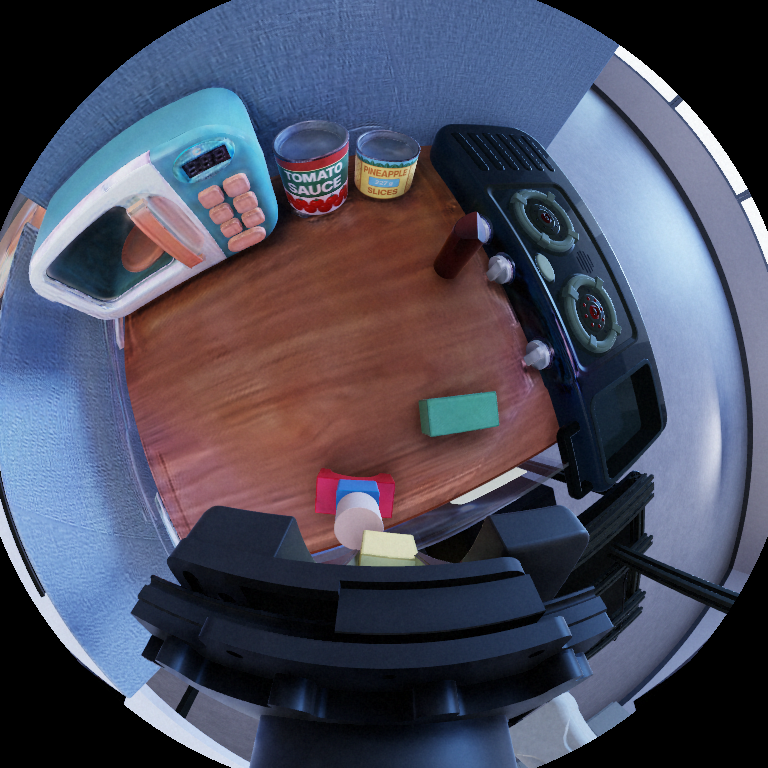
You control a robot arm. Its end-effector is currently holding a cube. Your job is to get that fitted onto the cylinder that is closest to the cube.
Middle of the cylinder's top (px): [358, 529]
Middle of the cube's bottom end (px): [384, 554]
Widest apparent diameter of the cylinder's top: 50 px
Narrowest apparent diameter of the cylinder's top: 43 px
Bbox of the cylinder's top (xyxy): [333, 507, 383, 550]
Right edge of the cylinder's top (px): [383, 526]
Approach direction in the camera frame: [-0.11, 0.08, 0.99]
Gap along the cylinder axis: 0.58 cm
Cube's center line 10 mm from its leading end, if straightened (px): [386, 563]
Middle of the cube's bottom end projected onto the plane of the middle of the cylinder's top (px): [383, 550]
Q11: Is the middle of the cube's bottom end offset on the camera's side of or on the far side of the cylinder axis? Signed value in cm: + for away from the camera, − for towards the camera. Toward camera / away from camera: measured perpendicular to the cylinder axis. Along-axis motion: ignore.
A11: 1.61
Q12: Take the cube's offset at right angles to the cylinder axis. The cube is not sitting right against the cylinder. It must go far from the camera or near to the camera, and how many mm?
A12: Near to the camera, by 16.1 mm.
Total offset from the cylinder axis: 2.03 cm
